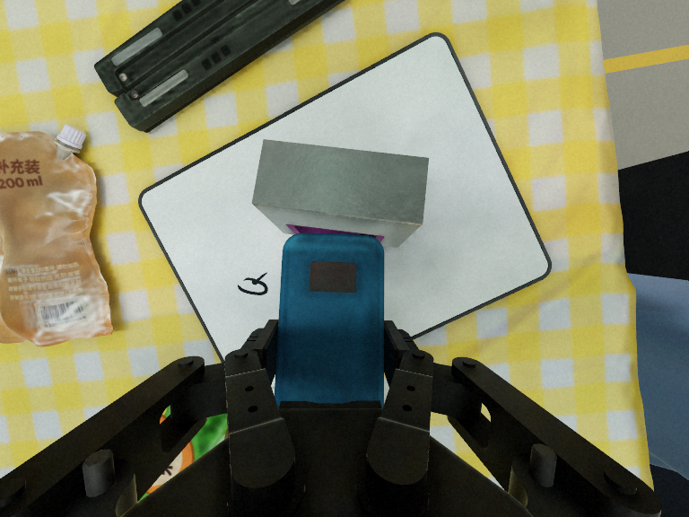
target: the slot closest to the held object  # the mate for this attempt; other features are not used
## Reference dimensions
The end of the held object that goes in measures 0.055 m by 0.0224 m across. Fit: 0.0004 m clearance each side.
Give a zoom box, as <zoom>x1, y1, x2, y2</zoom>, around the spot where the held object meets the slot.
<zoom>190, 110, 520, 440</zoom>
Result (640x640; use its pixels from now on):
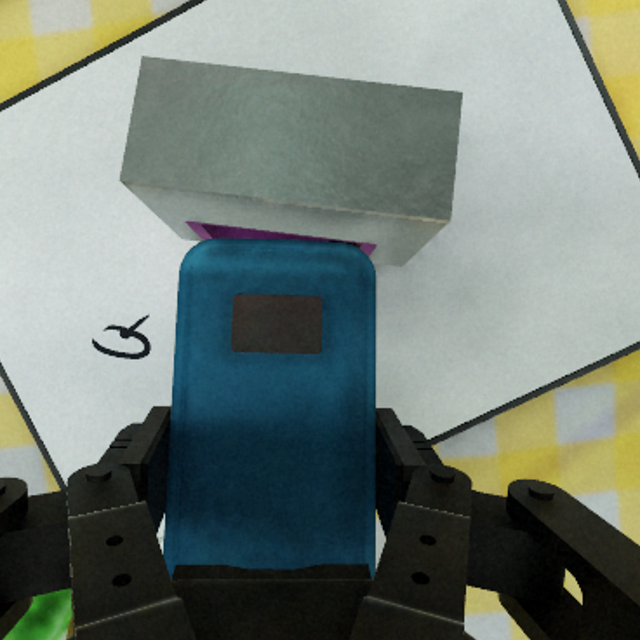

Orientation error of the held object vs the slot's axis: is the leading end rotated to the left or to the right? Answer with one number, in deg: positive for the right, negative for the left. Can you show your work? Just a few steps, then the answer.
Leading end at [279, 246]
50 mm back along its center line: [274, 418]
If it were straight, that would be at [255, 416]
The difference has a component of 18.2 px to the right
At about 3.5 px/mm, that's 18.2 / 3.5 = 5.2 mm
Its back end leans asin(5.2 / 50) = 6° that way, so its leading end points to the left
So: -6

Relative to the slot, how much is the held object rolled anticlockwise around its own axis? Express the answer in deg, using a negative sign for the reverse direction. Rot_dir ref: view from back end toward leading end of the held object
-4

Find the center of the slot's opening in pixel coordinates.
[282, 241]

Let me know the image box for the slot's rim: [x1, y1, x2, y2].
[200, 223, 361, 257]

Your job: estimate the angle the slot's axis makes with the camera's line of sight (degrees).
78 degrees

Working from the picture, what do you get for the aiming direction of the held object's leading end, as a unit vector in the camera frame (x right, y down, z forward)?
[0.02, -0.99, 0.14]

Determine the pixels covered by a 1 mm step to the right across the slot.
2.7

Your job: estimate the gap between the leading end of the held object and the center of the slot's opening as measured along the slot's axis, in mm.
8.8 mm

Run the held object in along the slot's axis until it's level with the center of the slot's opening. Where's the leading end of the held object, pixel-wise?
[283, 217]

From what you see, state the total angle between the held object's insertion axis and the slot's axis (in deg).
6 degrees
